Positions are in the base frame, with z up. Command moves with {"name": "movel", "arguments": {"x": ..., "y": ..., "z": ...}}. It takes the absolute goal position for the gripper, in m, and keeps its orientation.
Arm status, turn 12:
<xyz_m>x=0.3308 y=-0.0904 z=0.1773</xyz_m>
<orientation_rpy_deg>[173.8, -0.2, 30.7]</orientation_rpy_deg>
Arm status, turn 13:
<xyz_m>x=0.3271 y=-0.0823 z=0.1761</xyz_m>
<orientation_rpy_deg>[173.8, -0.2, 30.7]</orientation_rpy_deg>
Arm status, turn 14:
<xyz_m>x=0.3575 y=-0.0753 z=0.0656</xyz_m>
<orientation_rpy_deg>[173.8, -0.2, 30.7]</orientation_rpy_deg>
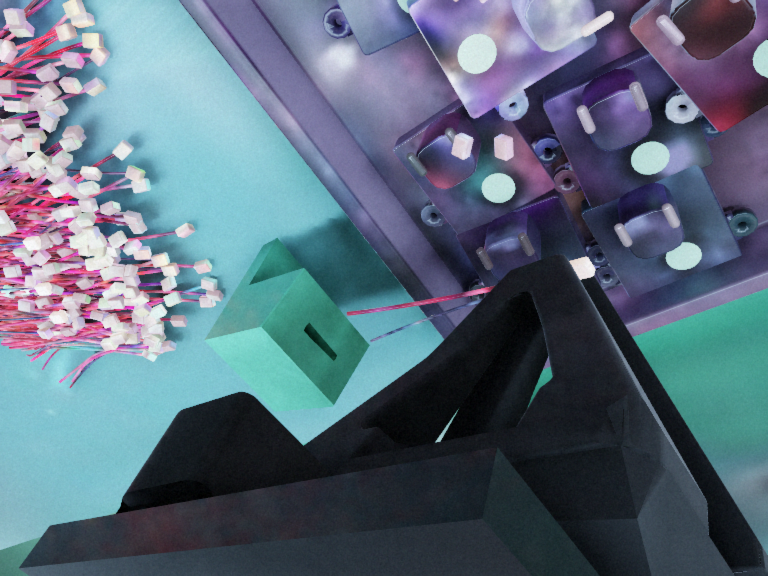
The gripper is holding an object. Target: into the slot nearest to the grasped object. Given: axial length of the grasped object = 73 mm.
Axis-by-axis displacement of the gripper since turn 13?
x=0.0304 y=0.0070 z=-0.1105

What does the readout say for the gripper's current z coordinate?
0.0656

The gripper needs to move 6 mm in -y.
{"name": "movel", "arguments": {"x": 0.3575, "y": -0.0813, "z": 0.0656}}
